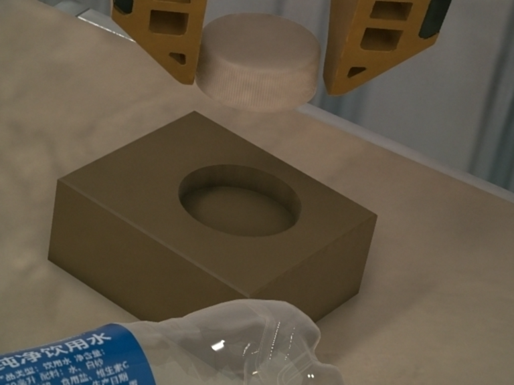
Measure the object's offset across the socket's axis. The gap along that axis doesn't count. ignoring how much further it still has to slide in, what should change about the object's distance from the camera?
make it closer
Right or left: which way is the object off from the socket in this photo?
It's off to the left.
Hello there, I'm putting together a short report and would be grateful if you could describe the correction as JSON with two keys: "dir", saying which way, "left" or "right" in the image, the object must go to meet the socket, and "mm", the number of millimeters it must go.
{"dir": "right", "mm": 2.2}
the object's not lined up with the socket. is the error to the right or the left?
to the left
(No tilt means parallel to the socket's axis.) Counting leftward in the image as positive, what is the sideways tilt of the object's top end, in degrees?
3°
